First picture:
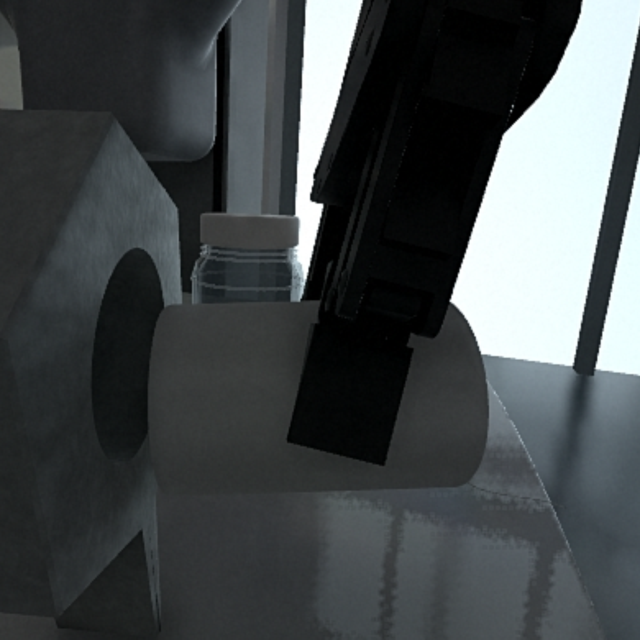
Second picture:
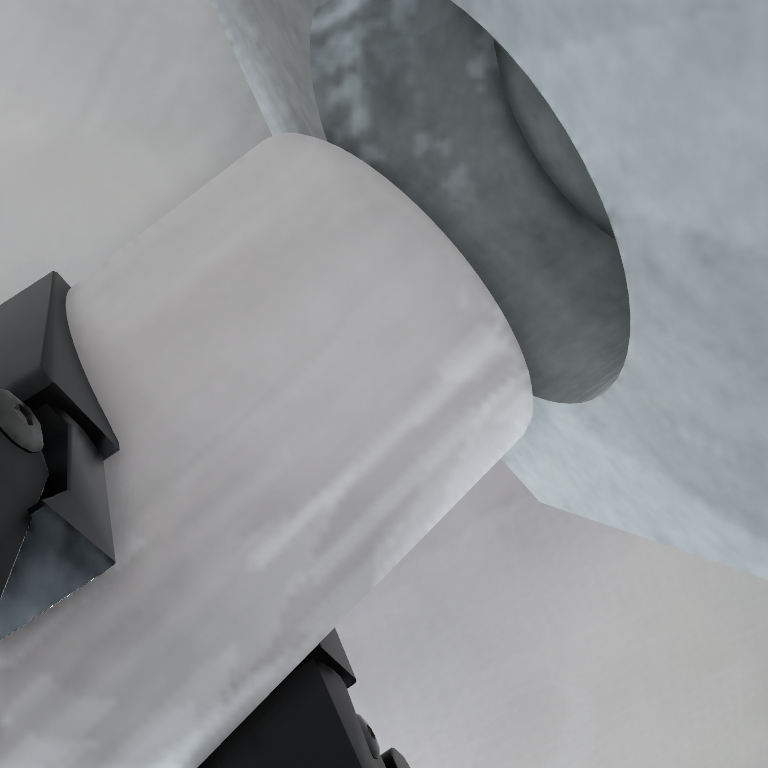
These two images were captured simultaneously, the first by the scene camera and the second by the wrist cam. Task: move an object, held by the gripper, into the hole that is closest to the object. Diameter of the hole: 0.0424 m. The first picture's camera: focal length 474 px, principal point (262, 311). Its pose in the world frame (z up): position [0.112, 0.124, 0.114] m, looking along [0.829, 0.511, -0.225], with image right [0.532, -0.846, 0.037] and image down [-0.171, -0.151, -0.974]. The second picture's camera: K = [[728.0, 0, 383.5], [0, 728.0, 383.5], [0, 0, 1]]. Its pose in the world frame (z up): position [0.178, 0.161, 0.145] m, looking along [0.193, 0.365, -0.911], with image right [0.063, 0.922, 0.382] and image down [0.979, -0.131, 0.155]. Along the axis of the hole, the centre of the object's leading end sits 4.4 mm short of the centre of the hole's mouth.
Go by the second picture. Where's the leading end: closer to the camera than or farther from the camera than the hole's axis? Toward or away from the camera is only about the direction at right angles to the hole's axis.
Farther

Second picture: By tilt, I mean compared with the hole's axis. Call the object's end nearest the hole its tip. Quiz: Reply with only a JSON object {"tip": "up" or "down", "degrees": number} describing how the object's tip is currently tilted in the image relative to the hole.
{"tip": "up", "degrees": 6}

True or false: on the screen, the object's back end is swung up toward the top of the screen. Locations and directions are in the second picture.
False

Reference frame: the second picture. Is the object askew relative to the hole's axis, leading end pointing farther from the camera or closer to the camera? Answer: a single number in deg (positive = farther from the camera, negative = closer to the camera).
2

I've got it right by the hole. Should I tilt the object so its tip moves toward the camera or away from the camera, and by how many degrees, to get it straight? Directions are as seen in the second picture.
Tip toward the camera, 2°

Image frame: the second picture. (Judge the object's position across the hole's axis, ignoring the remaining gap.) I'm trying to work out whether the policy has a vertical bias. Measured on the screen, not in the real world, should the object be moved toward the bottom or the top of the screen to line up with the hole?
Top

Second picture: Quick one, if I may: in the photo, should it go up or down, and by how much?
Up, 3 mm
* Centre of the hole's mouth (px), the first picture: (136, 354)
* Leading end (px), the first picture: (166, 397)
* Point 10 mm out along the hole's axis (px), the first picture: (185, 357)
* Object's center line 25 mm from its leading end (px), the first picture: (281, 394)
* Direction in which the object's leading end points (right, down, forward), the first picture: [-1.00, 0.03, -0.02]
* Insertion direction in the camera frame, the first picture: [-1.00, -0.05, 0.06]
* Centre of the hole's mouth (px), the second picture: (448, 214)
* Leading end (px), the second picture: (393, 293)
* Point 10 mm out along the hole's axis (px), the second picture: (361, 273)
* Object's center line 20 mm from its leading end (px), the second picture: (253, 418)
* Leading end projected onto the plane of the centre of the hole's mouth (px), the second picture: (425, 271)
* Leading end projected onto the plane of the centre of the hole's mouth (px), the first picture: (147, 396)

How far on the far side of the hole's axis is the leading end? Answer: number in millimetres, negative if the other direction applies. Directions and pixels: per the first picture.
10

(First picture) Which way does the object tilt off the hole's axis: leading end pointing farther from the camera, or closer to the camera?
Closer

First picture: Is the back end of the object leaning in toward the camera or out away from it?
away
